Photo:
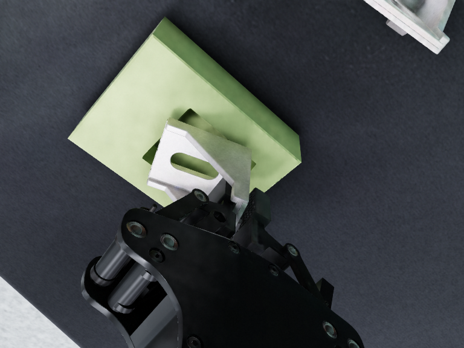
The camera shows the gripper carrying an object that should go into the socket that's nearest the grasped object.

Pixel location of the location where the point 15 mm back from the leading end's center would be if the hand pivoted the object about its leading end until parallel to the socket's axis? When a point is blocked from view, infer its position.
(196, 179)
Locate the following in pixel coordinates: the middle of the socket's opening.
(200, 161)
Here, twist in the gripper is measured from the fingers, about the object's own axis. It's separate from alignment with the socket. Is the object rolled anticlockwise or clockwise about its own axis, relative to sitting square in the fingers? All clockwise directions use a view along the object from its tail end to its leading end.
Anticlockwise
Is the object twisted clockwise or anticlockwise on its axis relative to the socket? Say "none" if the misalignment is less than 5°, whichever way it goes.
Anticlockwise
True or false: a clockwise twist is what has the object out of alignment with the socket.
False
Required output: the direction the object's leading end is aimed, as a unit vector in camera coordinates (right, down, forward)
[0.07, -0.56, 0.83]
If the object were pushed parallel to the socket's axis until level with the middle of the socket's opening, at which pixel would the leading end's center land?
(201, 158)
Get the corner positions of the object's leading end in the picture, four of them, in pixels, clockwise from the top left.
(166, 140), (239, 167), (233, 179), (161, 154)
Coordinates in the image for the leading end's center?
(200, 160)
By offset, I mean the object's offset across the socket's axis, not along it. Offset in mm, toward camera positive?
2.0 mm
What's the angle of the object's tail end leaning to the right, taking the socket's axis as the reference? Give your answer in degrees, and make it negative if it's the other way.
0
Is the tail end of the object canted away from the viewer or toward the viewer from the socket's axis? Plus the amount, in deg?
0°
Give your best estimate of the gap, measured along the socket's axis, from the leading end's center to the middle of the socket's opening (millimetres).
2.0
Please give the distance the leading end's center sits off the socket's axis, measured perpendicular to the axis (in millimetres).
2.0
